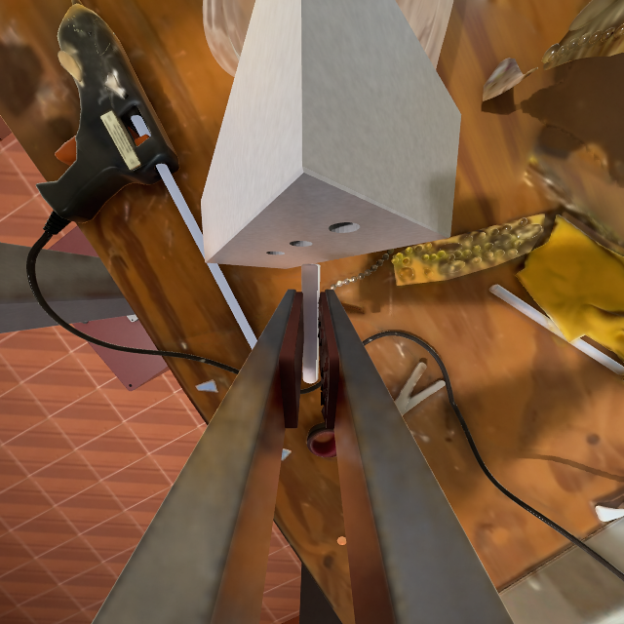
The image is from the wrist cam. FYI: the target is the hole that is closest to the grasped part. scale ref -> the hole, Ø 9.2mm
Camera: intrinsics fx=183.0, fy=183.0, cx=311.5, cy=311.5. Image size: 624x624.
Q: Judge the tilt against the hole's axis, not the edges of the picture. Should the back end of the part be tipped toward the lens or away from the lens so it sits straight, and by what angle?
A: Toward the lens, 12°
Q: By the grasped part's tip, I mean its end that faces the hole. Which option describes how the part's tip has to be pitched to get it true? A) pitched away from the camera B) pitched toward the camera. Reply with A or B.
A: A
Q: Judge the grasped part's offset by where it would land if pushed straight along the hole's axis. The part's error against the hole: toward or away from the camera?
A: Toward
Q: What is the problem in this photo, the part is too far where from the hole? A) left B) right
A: B
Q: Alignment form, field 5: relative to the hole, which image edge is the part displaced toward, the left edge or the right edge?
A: Right edge
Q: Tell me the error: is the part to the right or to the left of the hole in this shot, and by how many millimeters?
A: To the right, 3.8 millimeters
